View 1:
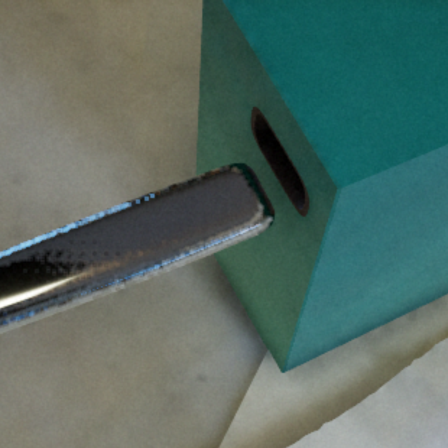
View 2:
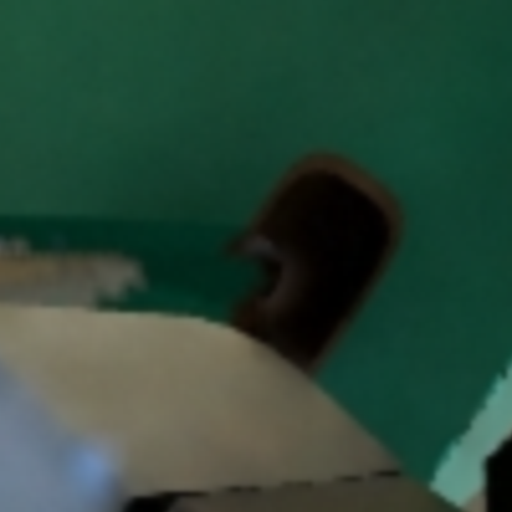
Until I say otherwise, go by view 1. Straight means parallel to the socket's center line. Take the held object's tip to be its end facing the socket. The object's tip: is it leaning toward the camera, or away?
toward
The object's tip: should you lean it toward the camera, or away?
away
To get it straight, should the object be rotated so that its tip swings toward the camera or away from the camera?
Away from the camera
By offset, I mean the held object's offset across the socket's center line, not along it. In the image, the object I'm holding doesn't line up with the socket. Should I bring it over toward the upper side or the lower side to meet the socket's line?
upper
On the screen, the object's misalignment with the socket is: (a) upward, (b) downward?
(b) downward
